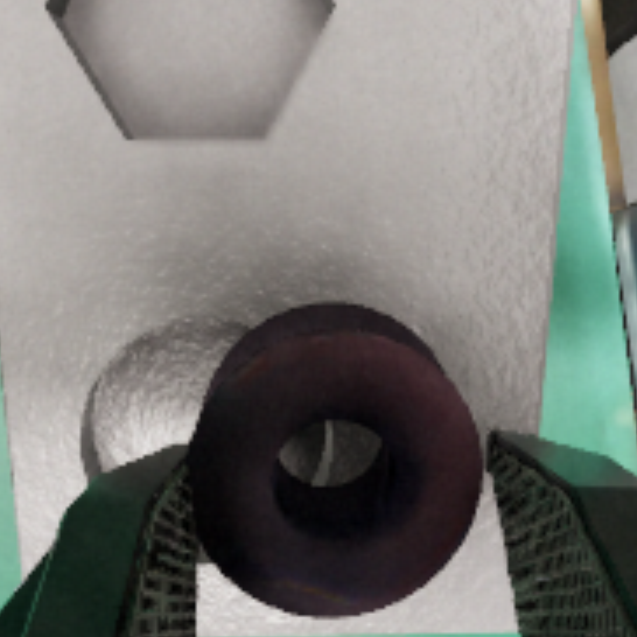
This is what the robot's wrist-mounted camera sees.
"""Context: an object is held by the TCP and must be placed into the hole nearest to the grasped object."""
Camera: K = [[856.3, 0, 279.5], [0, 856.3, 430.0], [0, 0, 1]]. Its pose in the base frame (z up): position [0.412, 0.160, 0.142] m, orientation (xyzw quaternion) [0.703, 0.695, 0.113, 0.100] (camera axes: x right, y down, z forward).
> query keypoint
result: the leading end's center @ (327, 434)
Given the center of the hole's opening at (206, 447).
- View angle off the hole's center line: 19 deg
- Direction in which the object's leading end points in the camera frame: [-0.02, -0.32, 0.95]
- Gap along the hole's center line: 12 mm
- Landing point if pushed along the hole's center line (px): (321, 407)
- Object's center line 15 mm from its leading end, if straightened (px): (338, 475)

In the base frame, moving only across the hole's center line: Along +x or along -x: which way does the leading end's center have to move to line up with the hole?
+x

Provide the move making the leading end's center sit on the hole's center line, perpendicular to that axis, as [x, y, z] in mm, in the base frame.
[5.7, -16.4, 0.0]

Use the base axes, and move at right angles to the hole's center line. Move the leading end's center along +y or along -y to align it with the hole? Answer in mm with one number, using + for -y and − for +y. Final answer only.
16

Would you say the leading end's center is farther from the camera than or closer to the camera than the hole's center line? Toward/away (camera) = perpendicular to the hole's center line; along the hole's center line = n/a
Closer

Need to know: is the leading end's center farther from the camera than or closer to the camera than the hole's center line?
Closer

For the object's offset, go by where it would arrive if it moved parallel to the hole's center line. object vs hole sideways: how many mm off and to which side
16 mm, right

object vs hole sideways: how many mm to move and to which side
16 mm, left

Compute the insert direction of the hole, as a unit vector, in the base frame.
[0.00, 0.00, -1.00]
